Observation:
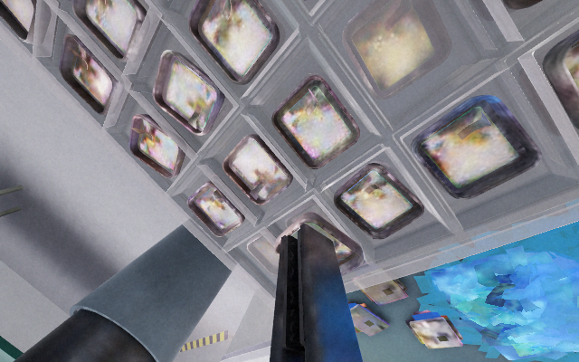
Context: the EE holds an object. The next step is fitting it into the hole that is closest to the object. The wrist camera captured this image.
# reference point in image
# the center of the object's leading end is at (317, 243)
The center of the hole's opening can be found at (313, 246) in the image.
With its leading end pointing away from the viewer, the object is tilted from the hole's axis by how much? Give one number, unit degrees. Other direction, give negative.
-5
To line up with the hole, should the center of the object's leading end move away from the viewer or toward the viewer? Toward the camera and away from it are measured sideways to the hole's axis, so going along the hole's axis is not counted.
away
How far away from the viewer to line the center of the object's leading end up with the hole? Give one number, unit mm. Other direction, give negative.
15.8
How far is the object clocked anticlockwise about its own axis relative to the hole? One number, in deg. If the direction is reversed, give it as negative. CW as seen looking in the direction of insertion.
11
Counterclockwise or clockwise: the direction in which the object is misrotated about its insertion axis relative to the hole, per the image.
counterclockwise
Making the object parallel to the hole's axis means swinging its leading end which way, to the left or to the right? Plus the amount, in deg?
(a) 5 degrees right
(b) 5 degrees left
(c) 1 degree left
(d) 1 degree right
a
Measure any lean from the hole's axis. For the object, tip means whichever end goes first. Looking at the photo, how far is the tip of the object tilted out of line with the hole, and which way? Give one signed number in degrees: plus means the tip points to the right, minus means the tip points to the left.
-5°
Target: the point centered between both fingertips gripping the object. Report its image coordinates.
(307, 240)
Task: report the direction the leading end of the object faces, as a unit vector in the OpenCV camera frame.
[0.19, -0.48, 0.86]
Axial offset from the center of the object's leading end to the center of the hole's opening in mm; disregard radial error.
14.0 mm
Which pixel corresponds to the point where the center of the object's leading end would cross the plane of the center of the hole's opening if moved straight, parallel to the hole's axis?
(320, 230)
